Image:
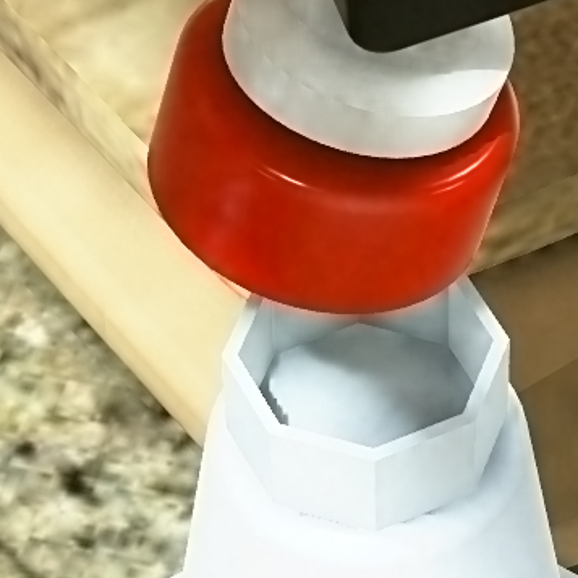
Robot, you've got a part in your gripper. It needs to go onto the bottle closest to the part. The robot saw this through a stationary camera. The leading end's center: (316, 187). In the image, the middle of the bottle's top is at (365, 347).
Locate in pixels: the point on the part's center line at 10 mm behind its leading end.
(340, 113)
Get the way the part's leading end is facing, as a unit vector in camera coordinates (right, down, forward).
[-0.17, 0.66, 0.74]
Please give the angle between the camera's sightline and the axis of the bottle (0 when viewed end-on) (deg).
39°
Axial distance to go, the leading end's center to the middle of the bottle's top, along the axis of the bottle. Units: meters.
0.013 m
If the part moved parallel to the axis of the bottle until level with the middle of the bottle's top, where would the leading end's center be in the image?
(318, 276)
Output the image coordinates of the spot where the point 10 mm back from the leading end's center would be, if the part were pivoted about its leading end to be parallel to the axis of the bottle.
(314, 117)
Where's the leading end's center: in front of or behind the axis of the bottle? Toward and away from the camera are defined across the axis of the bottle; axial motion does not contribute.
behind
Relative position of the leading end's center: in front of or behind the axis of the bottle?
behind
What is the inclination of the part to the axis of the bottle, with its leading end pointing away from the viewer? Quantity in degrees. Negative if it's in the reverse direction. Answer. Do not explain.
-4
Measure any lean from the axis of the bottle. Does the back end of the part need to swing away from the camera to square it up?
No
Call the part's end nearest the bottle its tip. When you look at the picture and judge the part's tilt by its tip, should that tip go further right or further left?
The tip should go further right.
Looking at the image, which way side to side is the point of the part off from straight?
Left
